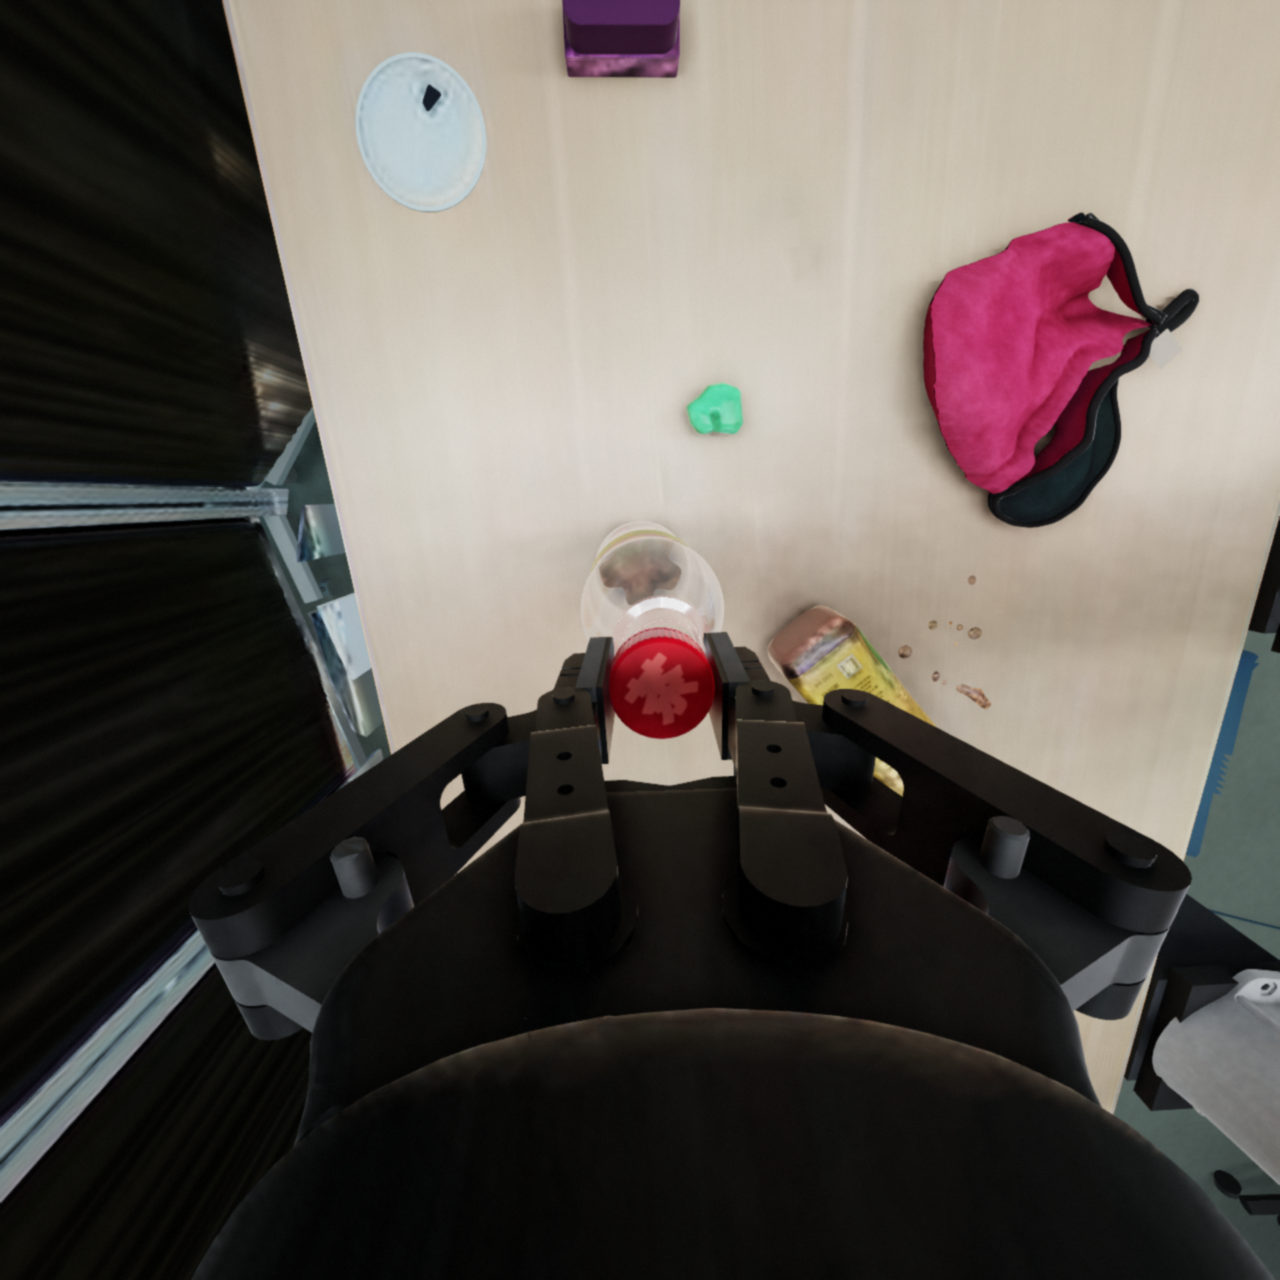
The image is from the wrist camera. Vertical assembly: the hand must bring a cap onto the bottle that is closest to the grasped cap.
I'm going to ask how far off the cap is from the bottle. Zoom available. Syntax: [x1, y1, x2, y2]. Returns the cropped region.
[600, 600, 760, 760]
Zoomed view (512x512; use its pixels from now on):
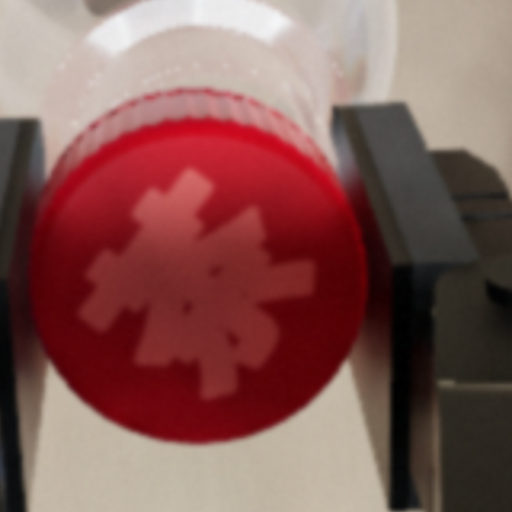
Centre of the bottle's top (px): (208, 188)
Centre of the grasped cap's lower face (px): (192, 240)
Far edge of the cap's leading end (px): (222, 387)
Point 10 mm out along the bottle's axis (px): (216, 224)
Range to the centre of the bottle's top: 15.3 cm
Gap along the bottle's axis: 2.3 mm
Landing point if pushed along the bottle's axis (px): (190, 232)
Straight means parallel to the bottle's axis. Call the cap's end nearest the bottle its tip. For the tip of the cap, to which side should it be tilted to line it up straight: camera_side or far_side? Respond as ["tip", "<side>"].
["tip", "camera_side"]
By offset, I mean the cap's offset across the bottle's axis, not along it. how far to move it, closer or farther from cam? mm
closer, 3.9 mm
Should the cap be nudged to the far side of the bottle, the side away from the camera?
No
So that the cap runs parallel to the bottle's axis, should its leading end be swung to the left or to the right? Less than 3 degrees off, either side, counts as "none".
none
